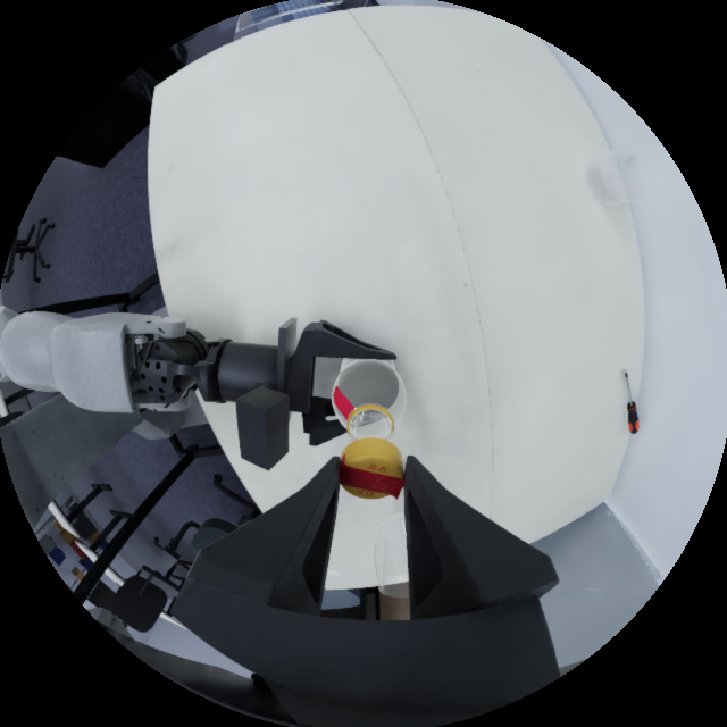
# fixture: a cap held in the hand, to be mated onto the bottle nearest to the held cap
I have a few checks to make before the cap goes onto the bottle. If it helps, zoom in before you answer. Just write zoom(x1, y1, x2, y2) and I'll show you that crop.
zoom(290, 350, 450, 510)
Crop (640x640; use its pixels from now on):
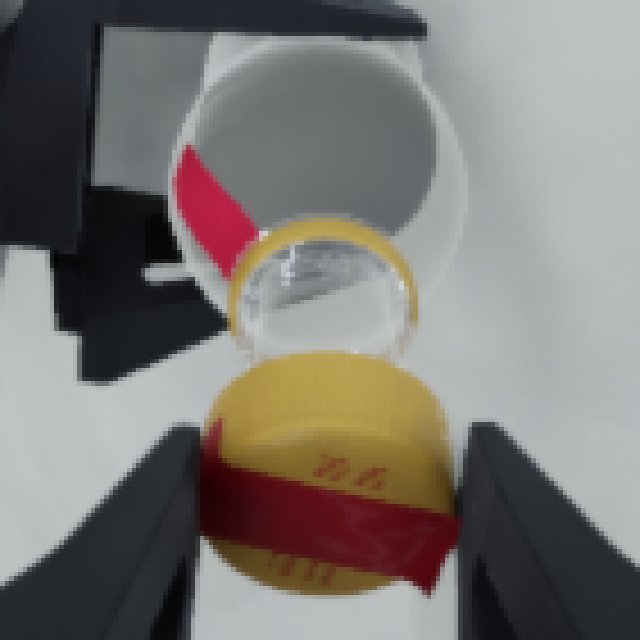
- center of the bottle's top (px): (325, 354)
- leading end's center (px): (327, 445)
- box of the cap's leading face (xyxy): [203, 350, 450, 526]
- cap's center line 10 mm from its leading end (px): (325, 505)
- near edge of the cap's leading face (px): (324, 350)
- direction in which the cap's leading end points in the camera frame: [0.04, -0.37, 0.93]
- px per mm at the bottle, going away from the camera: 5.5
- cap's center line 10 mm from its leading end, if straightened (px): (328, 499)
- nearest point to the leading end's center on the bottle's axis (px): (329, 497)
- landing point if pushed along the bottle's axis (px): (323, 307)
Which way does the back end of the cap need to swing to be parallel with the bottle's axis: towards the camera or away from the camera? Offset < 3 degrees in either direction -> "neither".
towards
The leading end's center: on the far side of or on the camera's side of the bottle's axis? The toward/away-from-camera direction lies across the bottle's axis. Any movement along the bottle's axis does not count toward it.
camera's side
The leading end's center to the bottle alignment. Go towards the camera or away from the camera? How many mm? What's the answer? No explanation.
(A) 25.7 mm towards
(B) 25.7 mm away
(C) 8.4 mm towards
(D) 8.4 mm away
D
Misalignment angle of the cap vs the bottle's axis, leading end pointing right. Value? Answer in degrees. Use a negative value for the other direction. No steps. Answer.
2
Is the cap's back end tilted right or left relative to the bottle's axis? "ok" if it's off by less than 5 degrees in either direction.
ok
